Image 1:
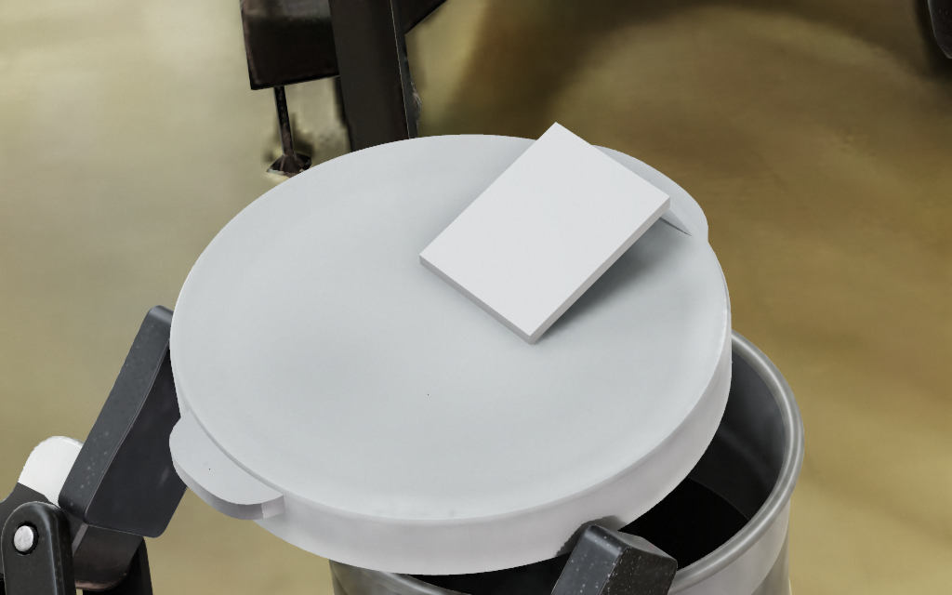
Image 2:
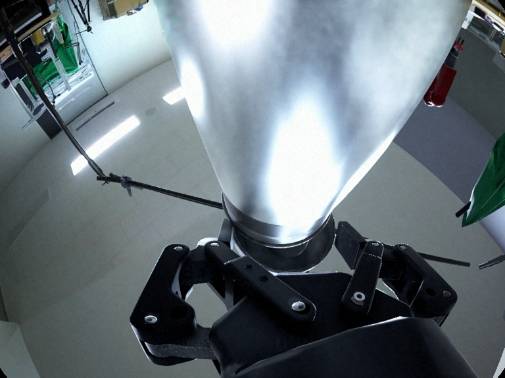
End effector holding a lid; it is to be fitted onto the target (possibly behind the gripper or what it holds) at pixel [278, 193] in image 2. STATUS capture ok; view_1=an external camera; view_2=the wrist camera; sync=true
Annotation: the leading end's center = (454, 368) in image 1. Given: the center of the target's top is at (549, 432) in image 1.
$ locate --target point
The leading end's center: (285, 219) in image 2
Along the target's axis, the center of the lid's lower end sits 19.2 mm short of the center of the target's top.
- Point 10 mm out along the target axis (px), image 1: (545, 384)
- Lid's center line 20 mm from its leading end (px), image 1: (445, 275)
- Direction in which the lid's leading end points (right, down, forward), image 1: [0.06, 0.73, 0.68]
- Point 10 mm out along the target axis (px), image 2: (277, 199)
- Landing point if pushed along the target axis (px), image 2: (289, 209)
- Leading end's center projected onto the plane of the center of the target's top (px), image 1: (464, 461)
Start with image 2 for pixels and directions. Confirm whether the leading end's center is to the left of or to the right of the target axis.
Right
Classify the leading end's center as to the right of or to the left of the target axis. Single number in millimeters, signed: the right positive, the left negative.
10
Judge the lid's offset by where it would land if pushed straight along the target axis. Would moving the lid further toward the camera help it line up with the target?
No
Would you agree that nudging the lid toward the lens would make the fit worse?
Yes
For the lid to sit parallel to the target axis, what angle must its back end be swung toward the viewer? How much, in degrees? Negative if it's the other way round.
-5.9
